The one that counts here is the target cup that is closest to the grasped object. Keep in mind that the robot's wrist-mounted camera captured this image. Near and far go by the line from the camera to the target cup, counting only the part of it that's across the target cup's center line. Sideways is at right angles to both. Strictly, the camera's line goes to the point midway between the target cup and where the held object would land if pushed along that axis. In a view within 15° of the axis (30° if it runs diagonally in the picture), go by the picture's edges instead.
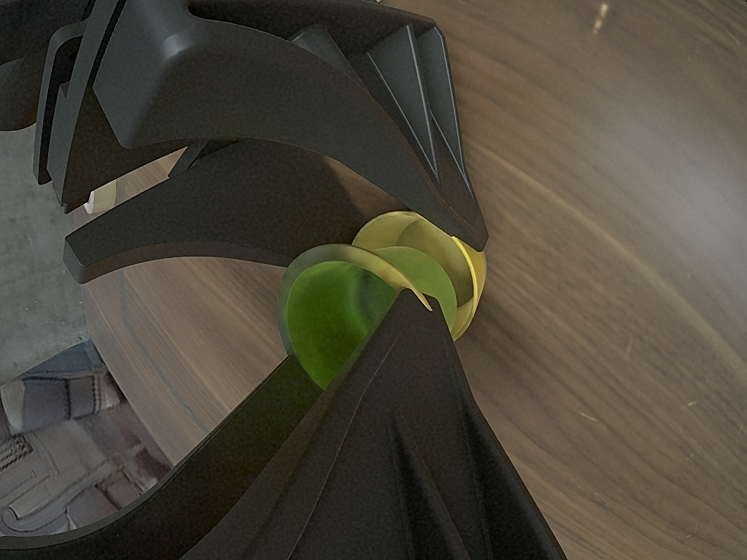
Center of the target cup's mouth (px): (406, 285)
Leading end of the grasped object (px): (405, 299)
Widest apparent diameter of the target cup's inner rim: 139 px
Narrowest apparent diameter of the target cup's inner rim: 116 px
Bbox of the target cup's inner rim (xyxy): [349, 215, 473, 347]
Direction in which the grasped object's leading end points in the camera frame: [0.52, -0.31, 0.80]
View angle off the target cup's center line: 34 deg
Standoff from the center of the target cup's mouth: 0.7 mm
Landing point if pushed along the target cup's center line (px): (406, 298)
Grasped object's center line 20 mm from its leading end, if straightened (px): (375, 321)
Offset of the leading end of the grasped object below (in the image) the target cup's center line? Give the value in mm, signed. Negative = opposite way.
4.0
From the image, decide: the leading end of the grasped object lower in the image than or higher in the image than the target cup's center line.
Lower
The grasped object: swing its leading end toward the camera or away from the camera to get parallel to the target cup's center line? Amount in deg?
0 deg
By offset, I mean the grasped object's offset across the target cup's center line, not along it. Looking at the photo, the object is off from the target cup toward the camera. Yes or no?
No
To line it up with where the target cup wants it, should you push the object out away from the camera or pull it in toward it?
Pull in
